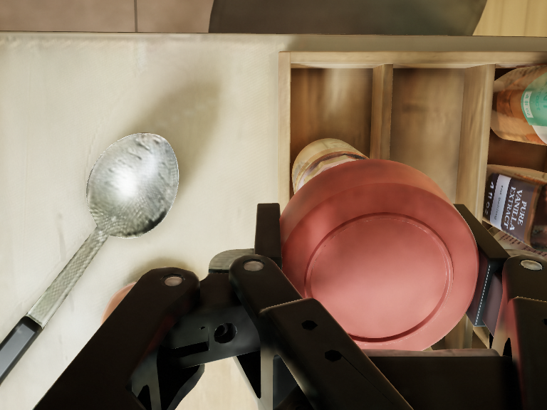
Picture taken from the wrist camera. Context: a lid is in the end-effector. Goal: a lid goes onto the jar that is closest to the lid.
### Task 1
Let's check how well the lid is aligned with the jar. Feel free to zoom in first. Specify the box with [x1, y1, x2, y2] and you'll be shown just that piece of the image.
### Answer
[140, 70, 480, 410]
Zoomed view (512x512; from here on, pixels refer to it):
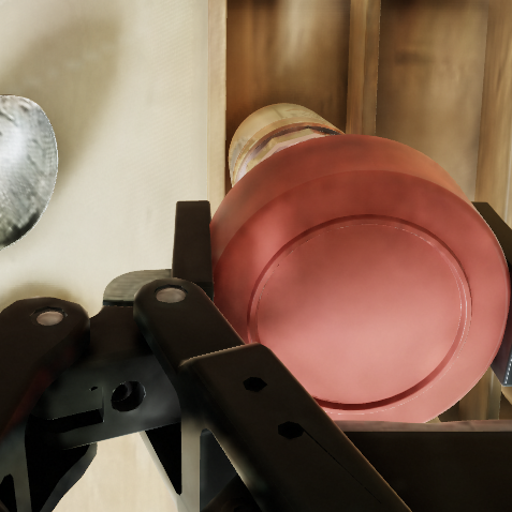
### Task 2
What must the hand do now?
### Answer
Swing the lid's tail end 10° toward the top of the picture, pivoting on its leading end. Move the lid 9.4 mm to the right and 8.8 mm toward the bottom of the picture. Then guide it straight on.
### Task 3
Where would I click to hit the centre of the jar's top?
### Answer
[313, 207]
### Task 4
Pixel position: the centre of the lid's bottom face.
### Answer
[339, 268]
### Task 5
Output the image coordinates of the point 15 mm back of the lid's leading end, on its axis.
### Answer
[354, 304]
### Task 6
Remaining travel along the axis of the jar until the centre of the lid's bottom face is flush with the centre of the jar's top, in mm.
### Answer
Hard to tell when looking along the axis: about 97 to 124 mm. A side view would settle it.
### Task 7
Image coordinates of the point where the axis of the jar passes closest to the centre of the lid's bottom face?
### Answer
[384, 310]
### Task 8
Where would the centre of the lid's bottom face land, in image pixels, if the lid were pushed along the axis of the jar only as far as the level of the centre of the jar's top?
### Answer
[286, 181]
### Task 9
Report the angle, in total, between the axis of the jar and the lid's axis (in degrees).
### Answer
10
